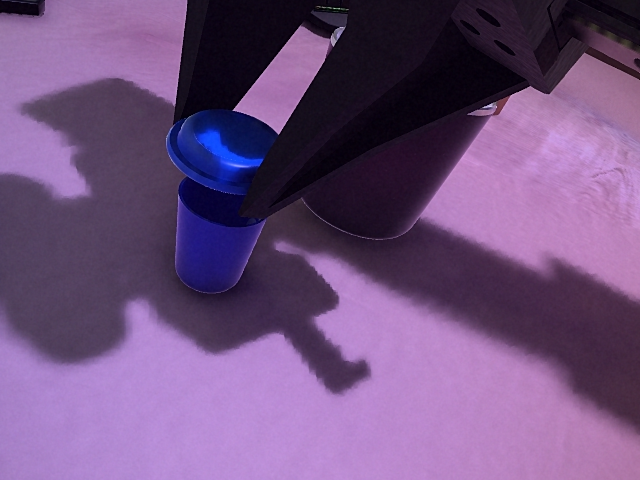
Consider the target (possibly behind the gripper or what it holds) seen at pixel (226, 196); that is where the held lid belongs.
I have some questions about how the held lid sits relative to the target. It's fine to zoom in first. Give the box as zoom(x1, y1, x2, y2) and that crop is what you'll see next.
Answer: zoom(90, 80, 290, 280)
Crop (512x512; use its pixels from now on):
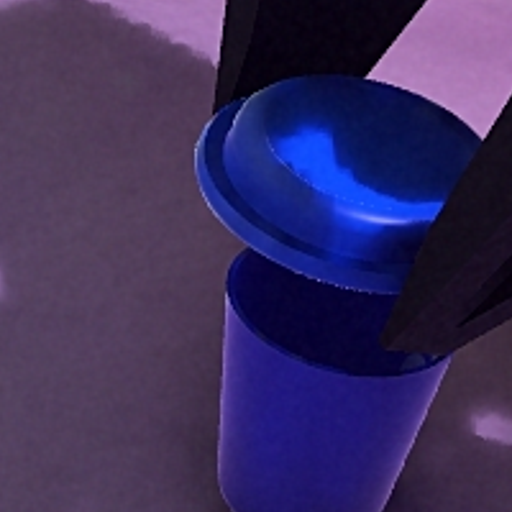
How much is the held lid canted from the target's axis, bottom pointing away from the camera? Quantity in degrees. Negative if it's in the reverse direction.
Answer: +4
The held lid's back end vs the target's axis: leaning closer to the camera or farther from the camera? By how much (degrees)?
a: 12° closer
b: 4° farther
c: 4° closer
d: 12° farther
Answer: c
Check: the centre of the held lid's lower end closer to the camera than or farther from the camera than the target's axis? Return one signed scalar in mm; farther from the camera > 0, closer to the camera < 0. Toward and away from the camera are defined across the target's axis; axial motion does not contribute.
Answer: -3.2
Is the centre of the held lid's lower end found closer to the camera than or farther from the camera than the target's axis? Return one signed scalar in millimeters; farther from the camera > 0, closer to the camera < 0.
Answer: -3.2
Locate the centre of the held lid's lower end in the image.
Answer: (363,193)
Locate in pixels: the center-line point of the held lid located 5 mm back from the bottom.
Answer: (370,158)
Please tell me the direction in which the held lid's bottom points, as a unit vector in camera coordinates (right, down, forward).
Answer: [-0.31, 0.69, 0.65]
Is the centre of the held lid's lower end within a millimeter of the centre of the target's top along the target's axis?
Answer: no
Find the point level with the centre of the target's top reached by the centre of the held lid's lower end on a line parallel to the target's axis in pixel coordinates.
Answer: (335,311)
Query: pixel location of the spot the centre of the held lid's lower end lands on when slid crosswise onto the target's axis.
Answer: (377,183)
